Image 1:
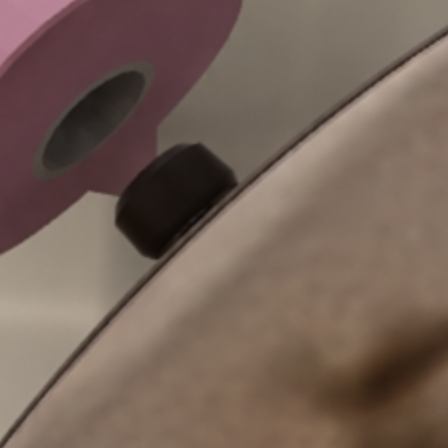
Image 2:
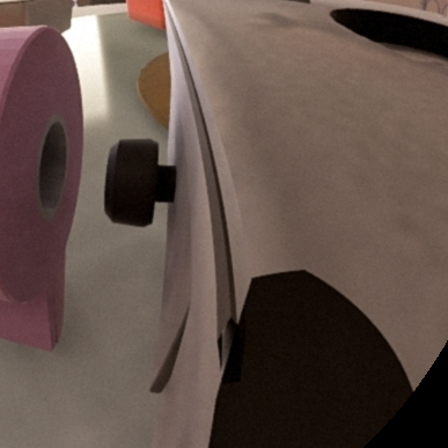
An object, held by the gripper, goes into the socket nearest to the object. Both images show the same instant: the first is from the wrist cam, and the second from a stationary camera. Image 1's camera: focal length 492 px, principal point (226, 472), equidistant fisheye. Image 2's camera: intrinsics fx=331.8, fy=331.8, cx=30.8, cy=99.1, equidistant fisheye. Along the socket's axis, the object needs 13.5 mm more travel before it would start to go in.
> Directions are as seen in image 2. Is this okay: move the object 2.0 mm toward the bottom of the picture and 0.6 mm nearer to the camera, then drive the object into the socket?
No. That move goes the wrong way. Shift the object 2.0 mm toward the top of the picture and 0.6 mm nearer to the camera. Then slide it straight in.
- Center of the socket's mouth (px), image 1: (94, 121)
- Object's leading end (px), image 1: (150, 176)
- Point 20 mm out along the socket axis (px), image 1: (178, 199)
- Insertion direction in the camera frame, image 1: [-0.68, -0.65, -0.33]
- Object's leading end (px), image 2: (109, 180)
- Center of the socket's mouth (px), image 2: (54, 167)
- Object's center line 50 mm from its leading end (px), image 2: (308, 185)
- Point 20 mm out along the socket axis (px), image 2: (137, 174)
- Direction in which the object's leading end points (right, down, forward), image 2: [-0.93, -0.02, 0.36]
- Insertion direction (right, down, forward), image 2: [-0.93, -0.03, 0.36]
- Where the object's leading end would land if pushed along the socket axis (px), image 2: (54, 175)
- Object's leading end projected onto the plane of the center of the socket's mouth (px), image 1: (95, 126)
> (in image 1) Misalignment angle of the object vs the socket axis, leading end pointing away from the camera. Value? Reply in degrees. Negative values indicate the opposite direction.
0
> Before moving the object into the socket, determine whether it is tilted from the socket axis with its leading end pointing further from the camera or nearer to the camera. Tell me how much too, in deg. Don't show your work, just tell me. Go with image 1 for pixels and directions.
0°
